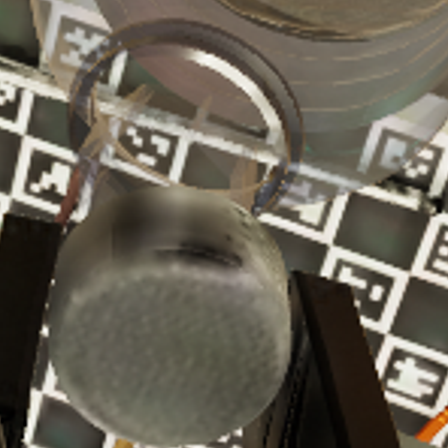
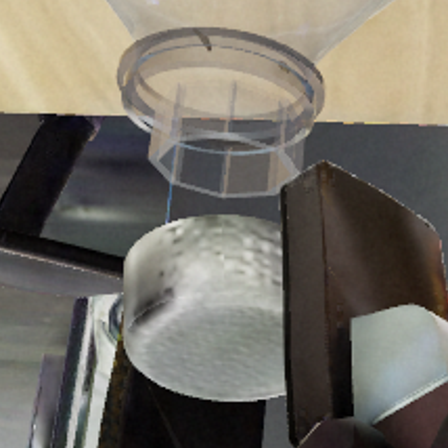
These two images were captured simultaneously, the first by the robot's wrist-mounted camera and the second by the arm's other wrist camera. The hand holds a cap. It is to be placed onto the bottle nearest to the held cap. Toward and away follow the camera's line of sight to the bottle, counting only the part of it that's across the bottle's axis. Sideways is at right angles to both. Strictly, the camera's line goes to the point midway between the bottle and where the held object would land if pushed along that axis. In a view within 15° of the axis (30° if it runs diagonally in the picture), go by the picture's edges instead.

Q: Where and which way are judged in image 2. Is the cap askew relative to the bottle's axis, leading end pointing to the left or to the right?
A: left

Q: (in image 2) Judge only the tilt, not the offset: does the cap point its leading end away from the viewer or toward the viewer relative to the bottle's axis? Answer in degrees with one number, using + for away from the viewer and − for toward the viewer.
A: 15

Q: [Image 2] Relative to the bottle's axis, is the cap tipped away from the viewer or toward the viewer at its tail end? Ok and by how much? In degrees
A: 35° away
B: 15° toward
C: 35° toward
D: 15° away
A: B

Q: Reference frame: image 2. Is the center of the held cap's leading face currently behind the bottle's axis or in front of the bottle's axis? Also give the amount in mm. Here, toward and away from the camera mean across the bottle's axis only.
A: 5.8 mm in front

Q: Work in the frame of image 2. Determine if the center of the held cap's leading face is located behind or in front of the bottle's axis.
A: in front

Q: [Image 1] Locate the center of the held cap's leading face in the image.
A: x=169, y=288

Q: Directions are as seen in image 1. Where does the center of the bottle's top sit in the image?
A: x=160, y=194

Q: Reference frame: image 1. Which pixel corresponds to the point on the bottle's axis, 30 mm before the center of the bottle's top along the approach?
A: x=82, y=348

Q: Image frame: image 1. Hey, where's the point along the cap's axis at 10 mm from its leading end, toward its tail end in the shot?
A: x=169, y=343

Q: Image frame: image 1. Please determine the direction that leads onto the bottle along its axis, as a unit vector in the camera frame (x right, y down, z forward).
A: [0.27, -0.47, 0.84]

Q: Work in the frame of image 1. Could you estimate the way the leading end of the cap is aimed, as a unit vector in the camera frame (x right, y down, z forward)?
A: [0.01, -0.47, 0.88]

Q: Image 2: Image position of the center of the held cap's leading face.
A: x=227, y=276

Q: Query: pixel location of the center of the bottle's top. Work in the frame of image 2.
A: x=225, y=167

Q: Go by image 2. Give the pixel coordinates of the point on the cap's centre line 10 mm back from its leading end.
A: x=226, y=344

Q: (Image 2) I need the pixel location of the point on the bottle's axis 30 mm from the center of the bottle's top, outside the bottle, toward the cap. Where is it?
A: x=200, y=379

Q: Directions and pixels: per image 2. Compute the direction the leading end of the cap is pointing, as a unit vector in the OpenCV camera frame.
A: [-0.01, -0.77, 0.64]

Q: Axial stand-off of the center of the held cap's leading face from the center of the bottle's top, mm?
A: 17.9 mm

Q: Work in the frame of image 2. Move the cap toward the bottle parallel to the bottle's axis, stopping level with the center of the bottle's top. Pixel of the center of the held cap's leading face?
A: x=241, y=150

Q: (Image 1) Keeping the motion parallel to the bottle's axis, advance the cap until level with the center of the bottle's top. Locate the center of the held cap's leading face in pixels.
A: x=210, y=200
